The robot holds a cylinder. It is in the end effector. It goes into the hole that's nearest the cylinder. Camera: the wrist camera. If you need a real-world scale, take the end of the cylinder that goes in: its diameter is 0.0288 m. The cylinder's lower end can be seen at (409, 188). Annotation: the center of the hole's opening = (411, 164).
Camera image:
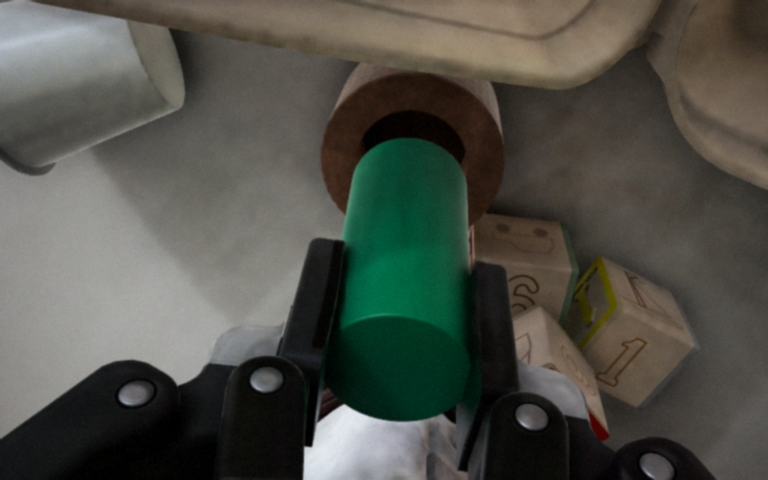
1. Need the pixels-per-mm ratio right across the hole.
3.8
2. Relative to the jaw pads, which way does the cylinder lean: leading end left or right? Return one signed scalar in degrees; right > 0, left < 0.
-1
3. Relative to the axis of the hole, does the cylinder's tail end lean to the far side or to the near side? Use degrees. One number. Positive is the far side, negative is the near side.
8
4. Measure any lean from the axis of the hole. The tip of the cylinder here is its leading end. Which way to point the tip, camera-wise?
Away from the camera.
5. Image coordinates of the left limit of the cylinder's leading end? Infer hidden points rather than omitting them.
(351, 181)
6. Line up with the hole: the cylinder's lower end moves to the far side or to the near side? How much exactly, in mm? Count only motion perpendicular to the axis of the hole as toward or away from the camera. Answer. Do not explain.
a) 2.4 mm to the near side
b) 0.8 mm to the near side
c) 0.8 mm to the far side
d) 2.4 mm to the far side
c
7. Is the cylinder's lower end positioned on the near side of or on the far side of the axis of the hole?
near side
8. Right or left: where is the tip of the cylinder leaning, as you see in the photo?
left
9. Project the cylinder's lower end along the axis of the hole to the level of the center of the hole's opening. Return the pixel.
(412, 161)
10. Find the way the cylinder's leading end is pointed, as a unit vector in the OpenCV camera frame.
[0.07, -0.61, 0.79]
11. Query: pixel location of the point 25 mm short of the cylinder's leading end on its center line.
(404, 250)
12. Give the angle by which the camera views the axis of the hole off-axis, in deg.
23
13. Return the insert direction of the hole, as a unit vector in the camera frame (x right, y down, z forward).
[0.09, -0.48, 0.87]
